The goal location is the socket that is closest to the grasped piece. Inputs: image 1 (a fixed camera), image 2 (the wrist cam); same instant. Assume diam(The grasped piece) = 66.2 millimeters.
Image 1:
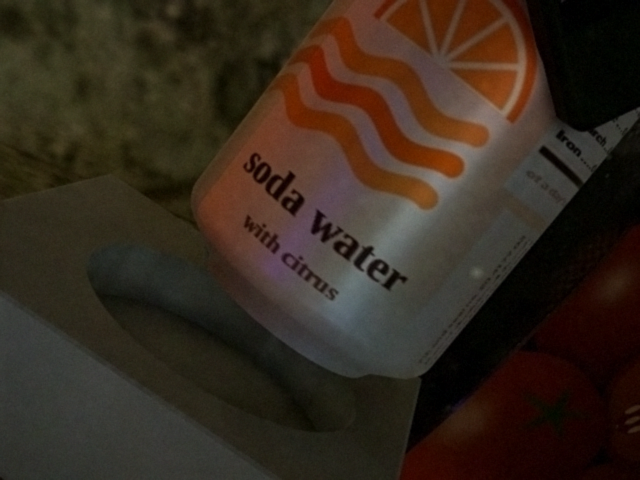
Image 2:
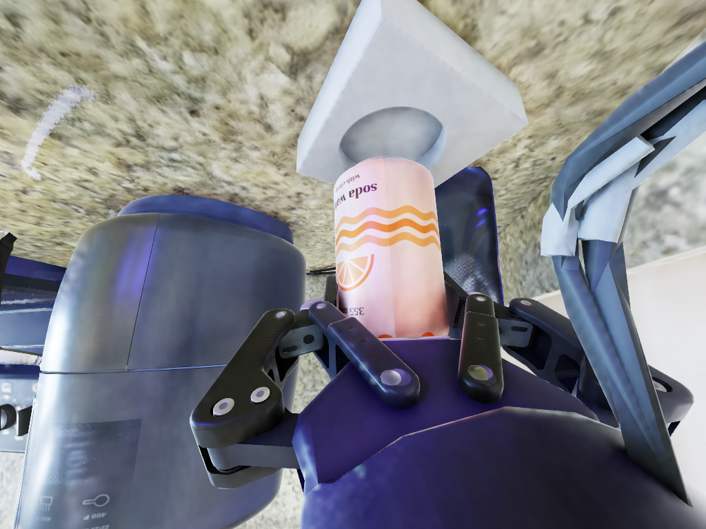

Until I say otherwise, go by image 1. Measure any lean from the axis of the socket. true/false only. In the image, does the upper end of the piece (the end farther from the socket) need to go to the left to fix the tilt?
true

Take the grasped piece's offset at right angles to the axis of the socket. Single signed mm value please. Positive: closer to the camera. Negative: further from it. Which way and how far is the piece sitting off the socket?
2.7

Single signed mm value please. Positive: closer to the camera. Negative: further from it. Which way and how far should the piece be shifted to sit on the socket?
-2.7

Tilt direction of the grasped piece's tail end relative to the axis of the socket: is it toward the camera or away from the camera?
away

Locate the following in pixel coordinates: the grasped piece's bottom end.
[284, 310]

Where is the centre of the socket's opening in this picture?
[226, 332]

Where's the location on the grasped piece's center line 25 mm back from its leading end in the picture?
[352, 224]

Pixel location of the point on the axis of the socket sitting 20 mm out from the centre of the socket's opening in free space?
[271, 261]

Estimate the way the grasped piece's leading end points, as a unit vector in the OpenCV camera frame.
[-0.61, 0.78, 0.15]

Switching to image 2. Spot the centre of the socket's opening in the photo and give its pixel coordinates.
[390, 153]

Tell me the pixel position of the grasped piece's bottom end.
[381, 175]

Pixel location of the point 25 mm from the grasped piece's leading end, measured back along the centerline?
[383, 209]

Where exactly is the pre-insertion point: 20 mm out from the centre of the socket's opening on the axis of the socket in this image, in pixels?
[392, 178]

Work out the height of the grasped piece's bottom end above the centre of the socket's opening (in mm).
12.6 mm

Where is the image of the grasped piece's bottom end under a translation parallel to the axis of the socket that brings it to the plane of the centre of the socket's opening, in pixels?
[380, 160]

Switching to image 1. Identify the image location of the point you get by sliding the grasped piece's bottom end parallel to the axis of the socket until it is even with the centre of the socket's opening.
[255, 355]
